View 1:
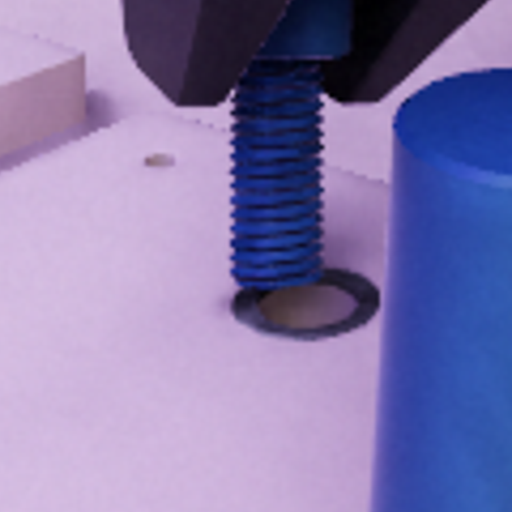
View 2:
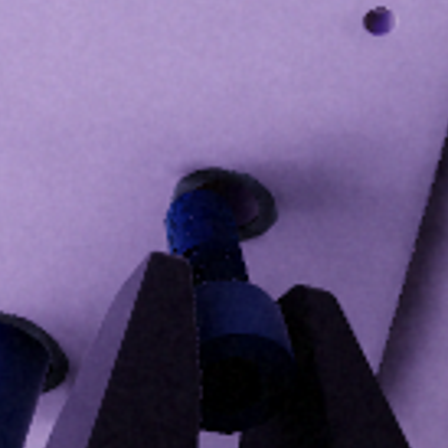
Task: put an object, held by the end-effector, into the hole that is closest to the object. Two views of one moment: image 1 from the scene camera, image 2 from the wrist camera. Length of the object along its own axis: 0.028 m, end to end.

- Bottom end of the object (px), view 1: [276, 278]
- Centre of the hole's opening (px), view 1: [308, 301]
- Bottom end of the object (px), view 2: [198, 215]
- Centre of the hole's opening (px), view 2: [223, 206]
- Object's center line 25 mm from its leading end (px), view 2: [227, 361]
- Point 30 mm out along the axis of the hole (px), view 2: [187, 424]
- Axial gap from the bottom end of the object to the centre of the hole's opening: 3 mm
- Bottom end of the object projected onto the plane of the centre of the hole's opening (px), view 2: [201, 195]
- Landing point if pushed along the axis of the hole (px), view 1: [275, 310]
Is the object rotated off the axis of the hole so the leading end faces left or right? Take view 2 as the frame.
Left
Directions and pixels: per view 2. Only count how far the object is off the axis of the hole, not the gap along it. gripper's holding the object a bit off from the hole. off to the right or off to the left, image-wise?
to the left
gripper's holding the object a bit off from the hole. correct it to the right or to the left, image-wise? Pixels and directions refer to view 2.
to the right
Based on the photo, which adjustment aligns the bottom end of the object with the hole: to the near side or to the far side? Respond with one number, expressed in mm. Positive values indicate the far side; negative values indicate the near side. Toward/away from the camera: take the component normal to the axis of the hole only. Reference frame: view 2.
1
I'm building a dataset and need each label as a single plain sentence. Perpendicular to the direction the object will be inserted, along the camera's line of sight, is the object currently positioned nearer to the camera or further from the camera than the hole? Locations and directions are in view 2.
It is positioned nearer to the camera.
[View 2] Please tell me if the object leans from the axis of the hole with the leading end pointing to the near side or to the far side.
Far side
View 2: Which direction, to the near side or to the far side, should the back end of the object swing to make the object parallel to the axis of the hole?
Far side
